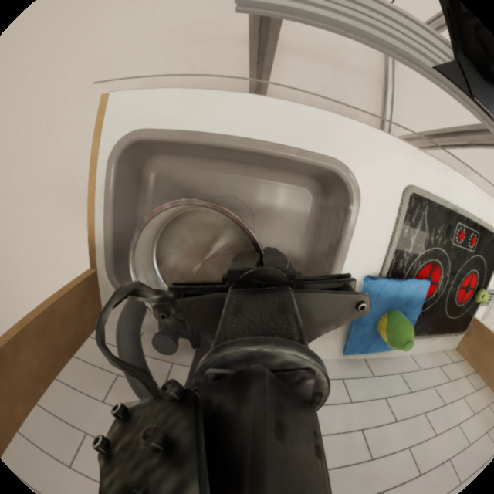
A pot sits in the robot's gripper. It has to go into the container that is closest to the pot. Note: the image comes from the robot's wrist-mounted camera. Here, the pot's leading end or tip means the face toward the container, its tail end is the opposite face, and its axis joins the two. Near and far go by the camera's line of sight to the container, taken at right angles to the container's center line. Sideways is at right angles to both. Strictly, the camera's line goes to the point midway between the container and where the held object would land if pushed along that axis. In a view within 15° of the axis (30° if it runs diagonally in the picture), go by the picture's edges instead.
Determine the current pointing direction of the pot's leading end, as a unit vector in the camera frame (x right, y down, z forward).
[0.08, -0.26, 0.96]
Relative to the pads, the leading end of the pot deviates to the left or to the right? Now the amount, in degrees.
right, 1°
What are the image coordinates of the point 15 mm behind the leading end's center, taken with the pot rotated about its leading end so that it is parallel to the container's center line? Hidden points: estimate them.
(199, 268)
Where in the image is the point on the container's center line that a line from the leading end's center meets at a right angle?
(213, 250)
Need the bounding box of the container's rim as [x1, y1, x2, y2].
[112, 137, 360, 327]
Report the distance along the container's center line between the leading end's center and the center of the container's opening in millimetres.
Can't tell exactly at this size: roughly 15 to 36 mm. A closer look would settle it.
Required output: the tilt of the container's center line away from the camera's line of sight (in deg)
17°
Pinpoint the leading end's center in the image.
(203, 261)
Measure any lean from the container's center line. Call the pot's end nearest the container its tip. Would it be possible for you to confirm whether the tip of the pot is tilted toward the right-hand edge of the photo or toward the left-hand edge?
It is tilted toward the right-hand edge.
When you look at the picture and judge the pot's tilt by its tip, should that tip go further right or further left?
The tip should go further left.
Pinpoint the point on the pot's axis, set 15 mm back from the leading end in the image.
(197, 267)
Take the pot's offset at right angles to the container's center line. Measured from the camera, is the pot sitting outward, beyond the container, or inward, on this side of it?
Outward
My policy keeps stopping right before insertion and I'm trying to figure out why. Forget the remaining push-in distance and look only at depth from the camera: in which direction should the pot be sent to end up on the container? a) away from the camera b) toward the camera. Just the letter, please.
b
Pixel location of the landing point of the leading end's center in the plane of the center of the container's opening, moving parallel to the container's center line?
(210, 247)
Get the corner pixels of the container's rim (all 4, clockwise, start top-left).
(116, 137), (360, 175), (314, 327), (112, 291)
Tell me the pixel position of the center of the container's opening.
(219, 238)
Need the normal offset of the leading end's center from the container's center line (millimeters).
12.1 mm
